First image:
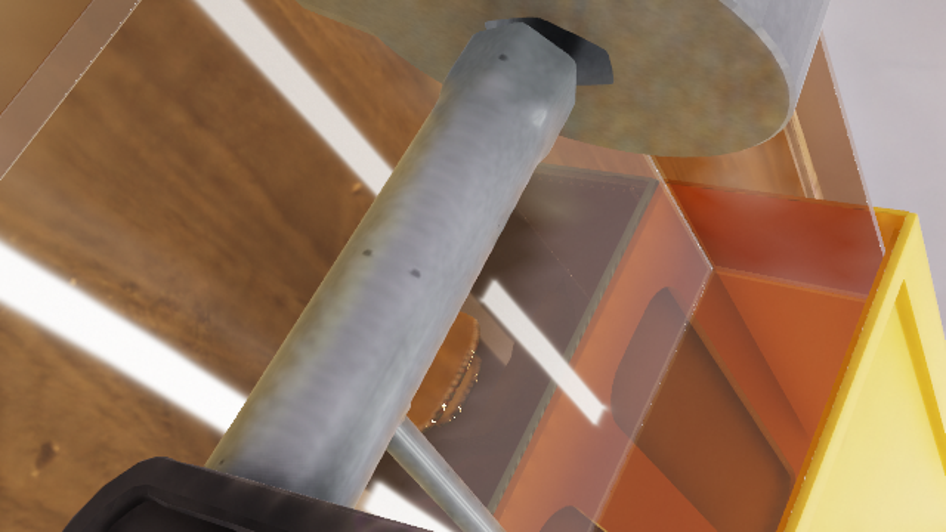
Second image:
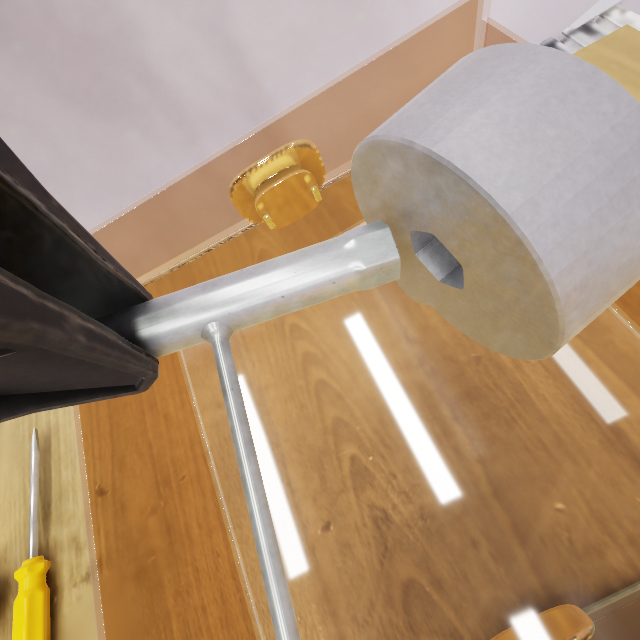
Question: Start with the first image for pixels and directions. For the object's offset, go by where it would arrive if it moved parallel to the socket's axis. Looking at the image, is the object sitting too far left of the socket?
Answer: Yes

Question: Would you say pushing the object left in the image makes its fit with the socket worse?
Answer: Yes

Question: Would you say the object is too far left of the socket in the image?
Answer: Yes

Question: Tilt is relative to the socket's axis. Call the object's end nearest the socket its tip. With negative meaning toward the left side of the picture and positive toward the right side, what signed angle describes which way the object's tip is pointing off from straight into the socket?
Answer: +7°

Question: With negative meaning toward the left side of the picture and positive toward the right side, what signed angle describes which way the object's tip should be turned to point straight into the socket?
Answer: -7°

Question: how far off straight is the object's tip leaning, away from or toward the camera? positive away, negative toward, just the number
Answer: +21°

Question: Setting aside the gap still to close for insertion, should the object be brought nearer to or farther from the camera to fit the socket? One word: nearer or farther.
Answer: farther

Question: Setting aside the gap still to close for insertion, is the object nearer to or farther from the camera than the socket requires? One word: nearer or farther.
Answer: nearer
